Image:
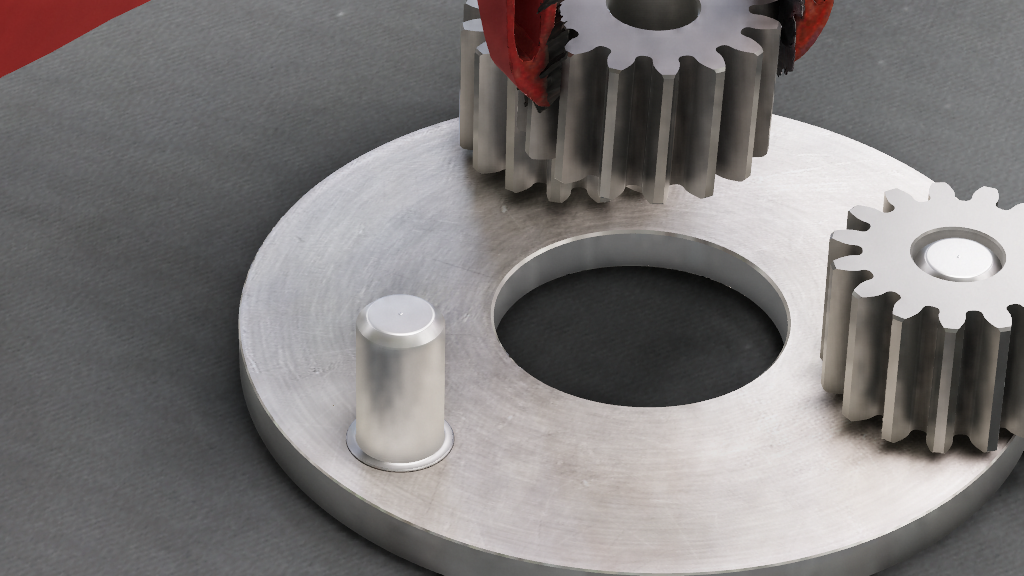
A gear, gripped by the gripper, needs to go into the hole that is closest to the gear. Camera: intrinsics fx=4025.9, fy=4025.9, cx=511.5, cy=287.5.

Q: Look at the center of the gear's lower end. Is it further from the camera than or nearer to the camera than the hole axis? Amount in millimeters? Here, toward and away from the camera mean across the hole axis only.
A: further, 6.2 mm
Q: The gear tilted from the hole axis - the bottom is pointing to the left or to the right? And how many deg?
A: left, 2°
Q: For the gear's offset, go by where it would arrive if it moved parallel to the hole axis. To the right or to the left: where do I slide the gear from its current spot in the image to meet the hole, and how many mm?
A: To the right, 1.1 mm
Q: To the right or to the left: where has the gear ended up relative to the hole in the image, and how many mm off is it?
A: To the left, 1.1 mm
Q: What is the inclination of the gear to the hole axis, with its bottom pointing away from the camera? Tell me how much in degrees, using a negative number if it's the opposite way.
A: 1
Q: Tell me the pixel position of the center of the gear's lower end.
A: [642, 132]
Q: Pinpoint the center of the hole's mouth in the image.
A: [641, 315]
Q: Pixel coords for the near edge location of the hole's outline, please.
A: [636, 406]
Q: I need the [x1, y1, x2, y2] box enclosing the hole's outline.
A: [494, 231, 788, 405]
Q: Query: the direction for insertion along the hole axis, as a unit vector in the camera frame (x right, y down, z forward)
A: [-0.02, 0.81, 0.59]
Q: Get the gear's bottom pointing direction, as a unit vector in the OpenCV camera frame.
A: [-0.05, 0.80, 0.59]
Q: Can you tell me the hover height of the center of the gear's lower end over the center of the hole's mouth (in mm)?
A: 33.5 mm
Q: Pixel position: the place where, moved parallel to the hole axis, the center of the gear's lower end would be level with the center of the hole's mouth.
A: [635, 294]
